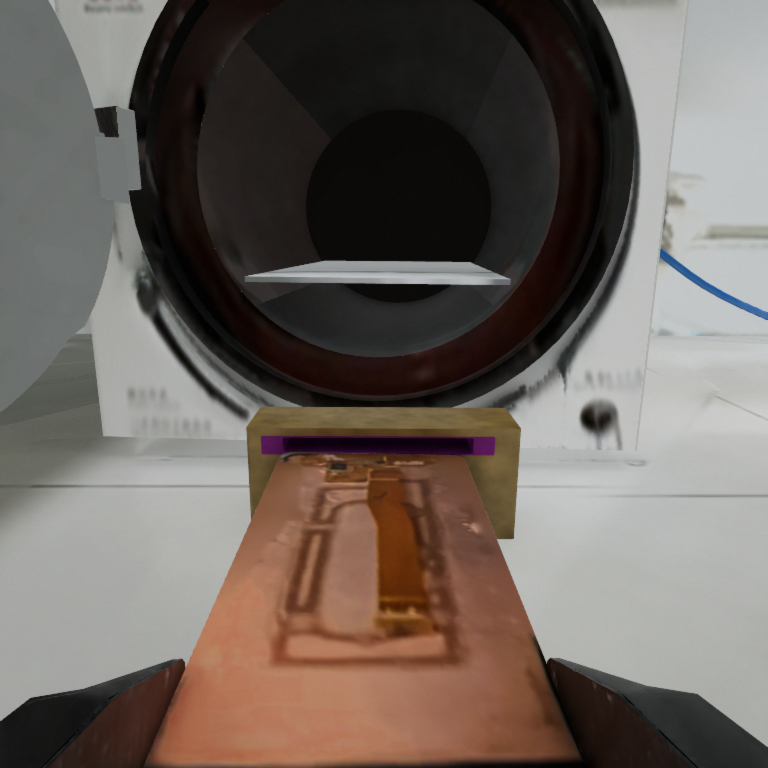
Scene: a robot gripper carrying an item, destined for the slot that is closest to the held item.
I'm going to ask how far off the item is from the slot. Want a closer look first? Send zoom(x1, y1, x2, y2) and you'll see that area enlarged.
zoom(150, 310, 560, 720)
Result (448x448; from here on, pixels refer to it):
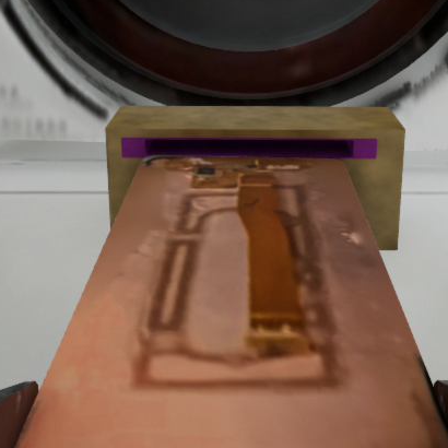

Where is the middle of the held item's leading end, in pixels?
(243, 160)

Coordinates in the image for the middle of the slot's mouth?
(249, 148)

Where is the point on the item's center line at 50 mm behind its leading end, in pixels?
(242, 222)

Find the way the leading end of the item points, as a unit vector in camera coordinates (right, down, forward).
[-0.01, -0.24, 0.97]

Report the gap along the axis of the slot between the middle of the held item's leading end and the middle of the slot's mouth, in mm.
0.9 mm

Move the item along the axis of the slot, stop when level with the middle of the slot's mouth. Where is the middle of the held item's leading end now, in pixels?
(243, 159)

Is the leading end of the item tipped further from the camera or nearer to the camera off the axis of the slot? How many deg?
0 degrees

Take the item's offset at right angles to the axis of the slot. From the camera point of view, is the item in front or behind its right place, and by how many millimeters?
Behind, 4.4 mm

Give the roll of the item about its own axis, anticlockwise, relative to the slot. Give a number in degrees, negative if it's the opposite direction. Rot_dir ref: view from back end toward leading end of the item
-1

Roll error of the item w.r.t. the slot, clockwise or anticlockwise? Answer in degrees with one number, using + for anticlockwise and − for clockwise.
-1

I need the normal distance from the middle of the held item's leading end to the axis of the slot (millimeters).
4.9 mm
